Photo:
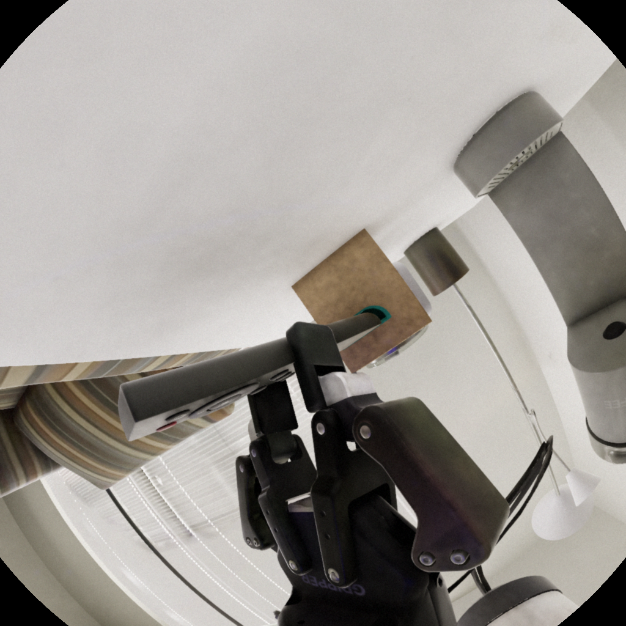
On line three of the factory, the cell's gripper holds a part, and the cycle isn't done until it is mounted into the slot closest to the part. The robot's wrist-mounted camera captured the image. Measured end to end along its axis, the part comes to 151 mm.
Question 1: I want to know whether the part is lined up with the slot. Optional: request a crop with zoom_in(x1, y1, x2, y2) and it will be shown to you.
zoom_in(180, 190, 490, 500)
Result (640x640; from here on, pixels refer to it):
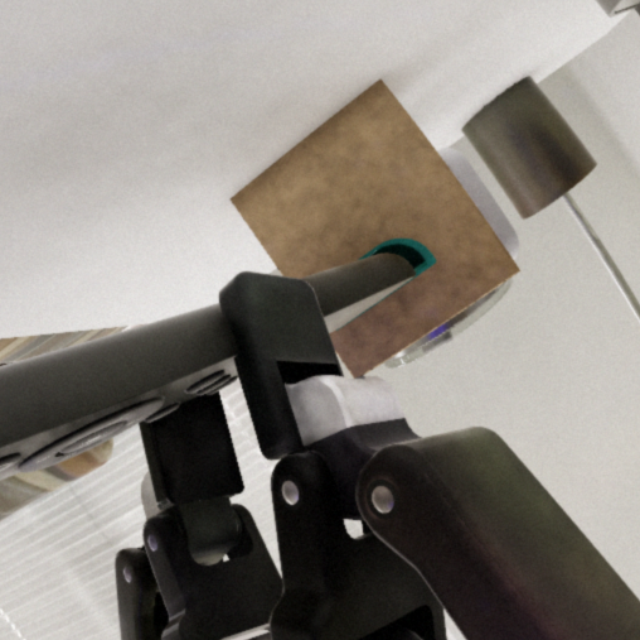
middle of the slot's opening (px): [372, 278]
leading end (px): [365, 286]
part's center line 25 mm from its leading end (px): [326, 302]
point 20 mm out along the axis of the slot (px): [362, 287]
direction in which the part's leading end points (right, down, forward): [0.60, -0.14, 0.79]
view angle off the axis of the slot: 12°
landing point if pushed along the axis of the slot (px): [371, 280]
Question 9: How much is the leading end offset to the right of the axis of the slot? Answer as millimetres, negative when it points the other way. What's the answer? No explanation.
0
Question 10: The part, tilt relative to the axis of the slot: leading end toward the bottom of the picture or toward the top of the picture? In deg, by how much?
3° up
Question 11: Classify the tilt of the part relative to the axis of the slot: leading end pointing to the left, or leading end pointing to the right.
right
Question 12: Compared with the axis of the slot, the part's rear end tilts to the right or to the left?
left
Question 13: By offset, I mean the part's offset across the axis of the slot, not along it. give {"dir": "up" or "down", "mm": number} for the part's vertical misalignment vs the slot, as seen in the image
{"dir": "down", "mm": 1}
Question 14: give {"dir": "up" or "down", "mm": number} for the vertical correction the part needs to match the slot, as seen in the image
{"dir": "up", "mm": 1}
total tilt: 18°
